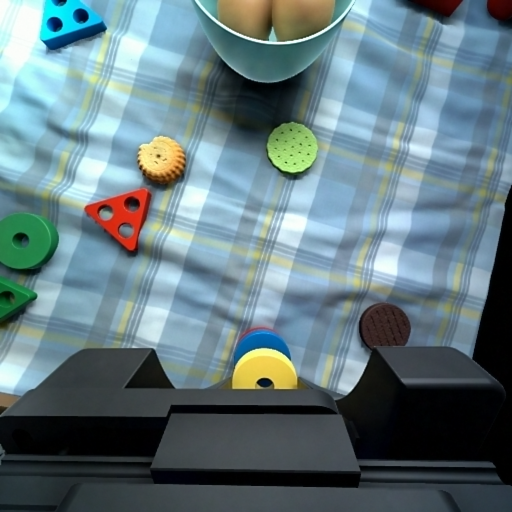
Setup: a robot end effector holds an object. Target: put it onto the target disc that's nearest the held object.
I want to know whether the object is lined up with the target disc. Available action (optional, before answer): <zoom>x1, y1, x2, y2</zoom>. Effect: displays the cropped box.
<zoom>190, 300, 320, 430</zoom>
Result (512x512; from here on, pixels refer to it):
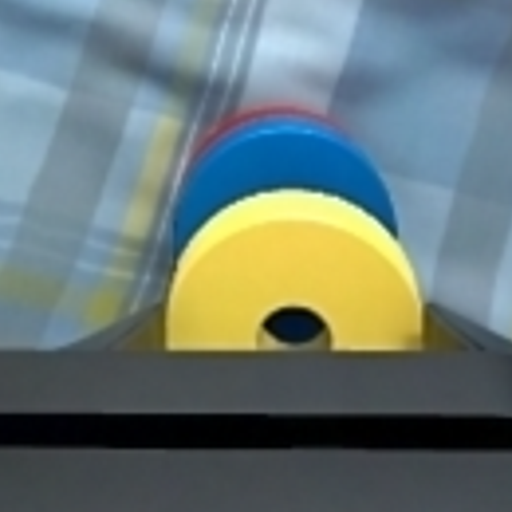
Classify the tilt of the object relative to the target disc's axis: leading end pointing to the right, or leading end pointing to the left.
right
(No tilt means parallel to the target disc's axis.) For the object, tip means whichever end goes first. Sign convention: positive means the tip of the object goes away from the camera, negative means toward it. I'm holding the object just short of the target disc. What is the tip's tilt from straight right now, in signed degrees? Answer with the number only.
-5.0
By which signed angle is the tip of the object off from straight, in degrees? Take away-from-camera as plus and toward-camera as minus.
-5.0°
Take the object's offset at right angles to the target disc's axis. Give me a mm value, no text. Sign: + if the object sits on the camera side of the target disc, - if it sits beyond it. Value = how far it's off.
-4.4
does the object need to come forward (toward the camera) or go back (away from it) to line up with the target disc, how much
forward, 4.4 mm
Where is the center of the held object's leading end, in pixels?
(293, 310)
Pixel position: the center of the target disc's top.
(286, 242)
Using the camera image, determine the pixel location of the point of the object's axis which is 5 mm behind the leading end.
(294, 328)
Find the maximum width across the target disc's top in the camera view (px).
231 px
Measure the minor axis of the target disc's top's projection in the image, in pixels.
221 px
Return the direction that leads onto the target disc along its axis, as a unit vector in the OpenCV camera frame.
[-0.05, 0.02, 1.00]
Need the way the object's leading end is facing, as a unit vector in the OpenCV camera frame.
[0.03, -0.08, 1.00]
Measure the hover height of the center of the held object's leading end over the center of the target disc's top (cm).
1.62 cm
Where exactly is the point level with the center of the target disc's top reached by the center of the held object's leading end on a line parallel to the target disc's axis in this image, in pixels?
(286, 265)
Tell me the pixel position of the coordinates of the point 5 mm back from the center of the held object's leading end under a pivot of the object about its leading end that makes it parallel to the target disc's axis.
(296, 326)
